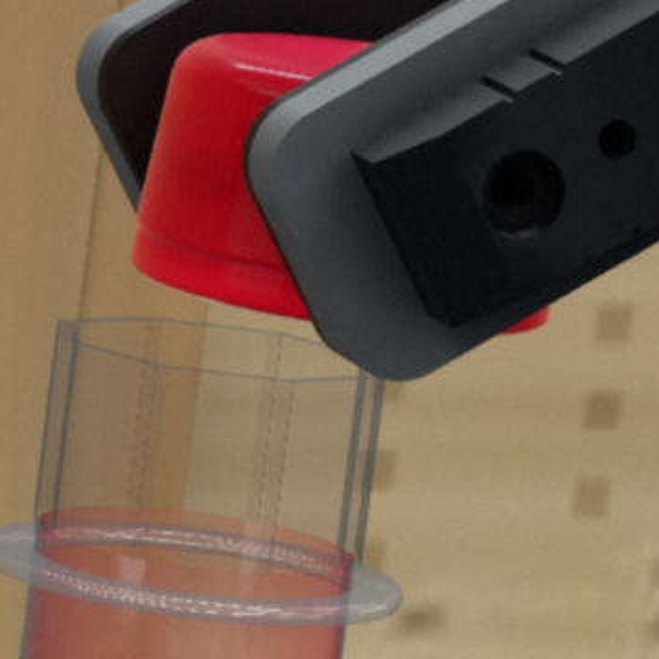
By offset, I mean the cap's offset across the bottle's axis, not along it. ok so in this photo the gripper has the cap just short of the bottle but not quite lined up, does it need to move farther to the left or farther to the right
farther to the left
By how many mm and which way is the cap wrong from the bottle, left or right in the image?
8.4 mm right
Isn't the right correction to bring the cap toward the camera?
Yes
